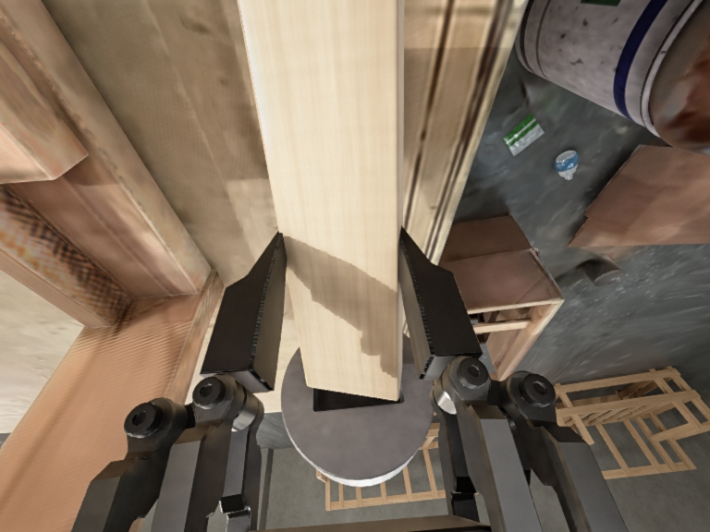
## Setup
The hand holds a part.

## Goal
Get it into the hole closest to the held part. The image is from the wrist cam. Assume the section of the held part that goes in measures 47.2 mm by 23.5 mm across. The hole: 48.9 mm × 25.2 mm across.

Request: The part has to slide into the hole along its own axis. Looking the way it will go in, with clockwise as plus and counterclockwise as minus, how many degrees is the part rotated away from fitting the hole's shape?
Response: +17°
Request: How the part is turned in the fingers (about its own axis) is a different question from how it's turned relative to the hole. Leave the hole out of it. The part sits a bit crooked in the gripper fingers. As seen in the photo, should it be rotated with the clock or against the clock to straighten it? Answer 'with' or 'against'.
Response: against
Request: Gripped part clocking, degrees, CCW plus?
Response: -16°
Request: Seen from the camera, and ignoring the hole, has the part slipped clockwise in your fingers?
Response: Yes
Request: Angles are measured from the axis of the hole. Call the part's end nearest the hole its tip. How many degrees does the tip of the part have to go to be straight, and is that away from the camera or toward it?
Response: 24°, away from the camera
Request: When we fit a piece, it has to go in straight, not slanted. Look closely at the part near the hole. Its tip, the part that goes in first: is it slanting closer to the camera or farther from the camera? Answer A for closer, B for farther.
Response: A
